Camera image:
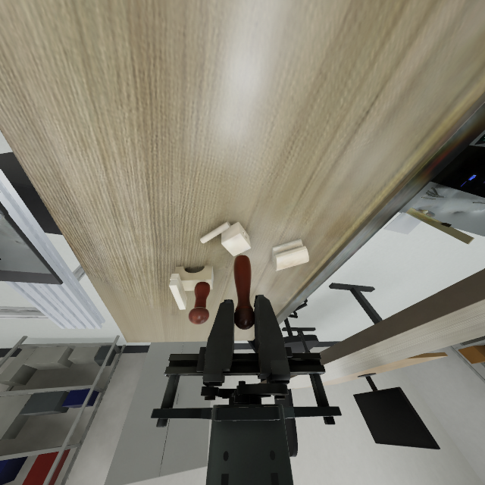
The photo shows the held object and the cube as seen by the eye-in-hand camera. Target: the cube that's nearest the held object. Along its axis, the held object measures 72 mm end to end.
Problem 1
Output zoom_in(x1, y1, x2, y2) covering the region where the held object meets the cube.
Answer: zoom_in(180, 170, 310, 300)
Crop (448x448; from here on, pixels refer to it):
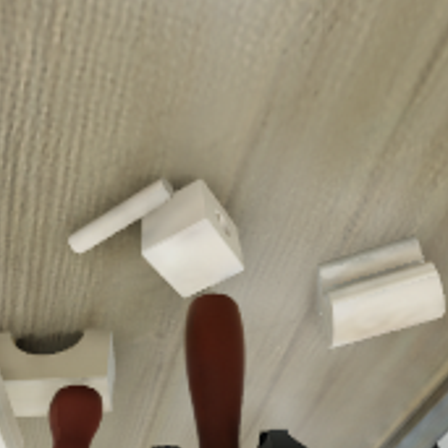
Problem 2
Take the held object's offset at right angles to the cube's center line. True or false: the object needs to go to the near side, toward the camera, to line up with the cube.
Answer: False
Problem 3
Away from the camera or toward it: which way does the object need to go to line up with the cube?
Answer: away
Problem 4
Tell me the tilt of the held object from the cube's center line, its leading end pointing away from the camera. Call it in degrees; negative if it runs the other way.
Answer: -1
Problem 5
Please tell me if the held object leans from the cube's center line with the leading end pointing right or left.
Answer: Right
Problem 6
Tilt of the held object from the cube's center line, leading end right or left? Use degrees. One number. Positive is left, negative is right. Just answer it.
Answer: -3
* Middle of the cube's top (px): [194, 262]
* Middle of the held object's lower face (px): [213, 309]
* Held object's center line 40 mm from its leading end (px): [217, 419]
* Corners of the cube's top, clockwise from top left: [139, 254], [207, 219], [246, 270], [183, 300]
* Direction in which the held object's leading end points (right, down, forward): [-0.03, -0.66, 0.75]
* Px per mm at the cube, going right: 2.6
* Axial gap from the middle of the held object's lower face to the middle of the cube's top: 28.6 mm
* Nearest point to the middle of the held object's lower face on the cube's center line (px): [199, 318]
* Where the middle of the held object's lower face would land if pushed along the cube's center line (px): [206, 254]
